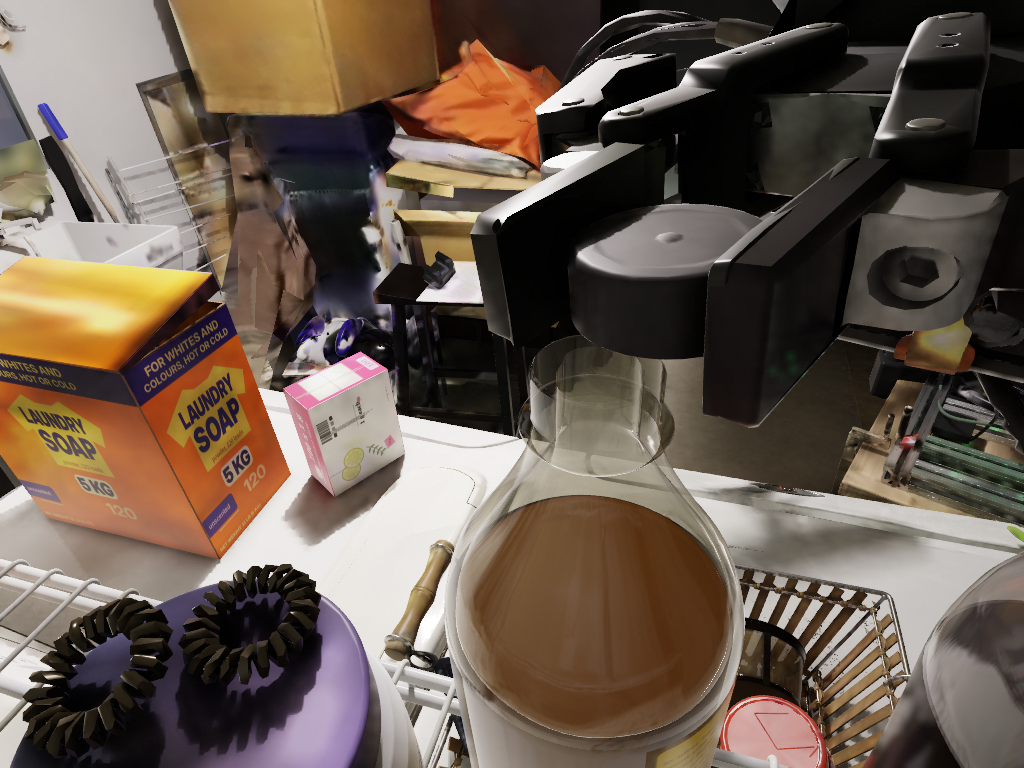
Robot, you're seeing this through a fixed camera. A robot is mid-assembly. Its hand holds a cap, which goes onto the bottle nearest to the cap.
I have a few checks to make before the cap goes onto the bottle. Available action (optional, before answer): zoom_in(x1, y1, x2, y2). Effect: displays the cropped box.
zoom_in(430, 180, 910, 660)
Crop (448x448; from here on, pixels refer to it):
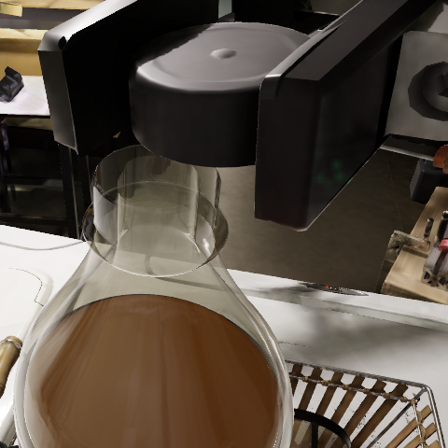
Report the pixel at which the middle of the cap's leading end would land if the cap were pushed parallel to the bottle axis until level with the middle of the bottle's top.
[215, 188]
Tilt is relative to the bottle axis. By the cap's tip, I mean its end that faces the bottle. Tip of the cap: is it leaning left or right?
Right.
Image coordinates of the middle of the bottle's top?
[155, 172]
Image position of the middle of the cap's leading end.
[222, 119]
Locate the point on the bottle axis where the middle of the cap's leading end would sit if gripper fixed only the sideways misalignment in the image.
[156, 105]
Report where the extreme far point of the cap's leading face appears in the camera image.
[220, 80]
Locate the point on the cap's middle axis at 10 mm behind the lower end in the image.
[223, 62]
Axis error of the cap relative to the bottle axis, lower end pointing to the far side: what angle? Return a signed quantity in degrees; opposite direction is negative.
1.2
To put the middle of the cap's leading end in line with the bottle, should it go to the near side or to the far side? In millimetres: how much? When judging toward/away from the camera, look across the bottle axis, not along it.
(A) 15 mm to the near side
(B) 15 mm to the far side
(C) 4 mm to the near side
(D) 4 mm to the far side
D
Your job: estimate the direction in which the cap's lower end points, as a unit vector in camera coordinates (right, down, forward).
[0.14, 0.82, 0.56]
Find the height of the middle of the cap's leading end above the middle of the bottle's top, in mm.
14 mm
